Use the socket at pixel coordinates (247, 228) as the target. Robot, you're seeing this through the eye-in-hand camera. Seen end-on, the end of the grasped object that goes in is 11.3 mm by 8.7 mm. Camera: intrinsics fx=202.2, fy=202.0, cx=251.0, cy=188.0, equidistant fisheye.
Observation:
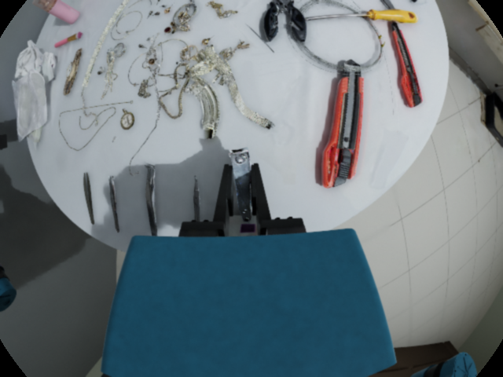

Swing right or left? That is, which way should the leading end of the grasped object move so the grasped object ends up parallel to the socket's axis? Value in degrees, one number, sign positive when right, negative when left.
1
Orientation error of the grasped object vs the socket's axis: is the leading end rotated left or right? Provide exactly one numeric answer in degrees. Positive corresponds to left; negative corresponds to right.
1
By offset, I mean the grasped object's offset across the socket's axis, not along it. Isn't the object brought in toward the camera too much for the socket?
No
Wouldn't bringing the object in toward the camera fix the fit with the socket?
Yes
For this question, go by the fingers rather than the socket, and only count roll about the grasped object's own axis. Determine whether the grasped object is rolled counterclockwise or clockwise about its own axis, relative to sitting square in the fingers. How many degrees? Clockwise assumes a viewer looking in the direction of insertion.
Can't tell exactly from this view: somewhere between 21° clockwise and 8° counterclockwise. I'd look again from closer, or from another side.
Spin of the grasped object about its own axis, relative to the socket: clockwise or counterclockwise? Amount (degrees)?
Can't tell exactly from this view: probably between 2° clockwise and 26° counterclockwise. A closer look or another angle would help.
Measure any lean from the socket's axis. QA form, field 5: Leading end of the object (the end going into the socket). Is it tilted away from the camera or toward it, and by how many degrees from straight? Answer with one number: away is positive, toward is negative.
-7°
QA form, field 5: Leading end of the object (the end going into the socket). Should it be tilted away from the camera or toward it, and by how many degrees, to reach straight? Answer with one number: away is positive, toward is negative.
7°
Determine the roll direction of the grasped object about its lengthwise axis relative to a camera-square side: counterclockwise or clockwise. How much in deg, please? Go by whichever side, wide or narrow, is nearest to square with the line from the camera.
Can't tell exactly from this view: somewhere between 17° clockwise and 11° counterclockwise. I'd look again from closer, or from another side.
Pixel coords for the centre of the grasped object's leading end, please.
[246, 220]
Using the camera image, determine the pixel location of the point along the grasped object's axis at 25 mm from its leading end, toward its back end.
[244, 200]
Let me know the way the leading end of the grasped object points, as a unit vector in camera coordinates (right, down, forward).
[0.06, 0.87, 0.49]
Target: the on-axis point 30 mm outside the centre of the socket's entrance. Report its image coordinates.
[245, 206]
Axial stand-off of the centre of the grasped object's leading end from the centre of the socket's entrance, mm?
1.0 mm
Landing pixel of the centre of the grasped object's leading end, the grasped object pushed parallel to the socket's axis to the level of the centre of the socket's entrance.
[246, 221]
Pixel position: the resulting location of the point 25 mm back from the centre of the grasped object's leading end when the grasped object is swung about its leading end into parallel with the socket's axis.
[244, 202]
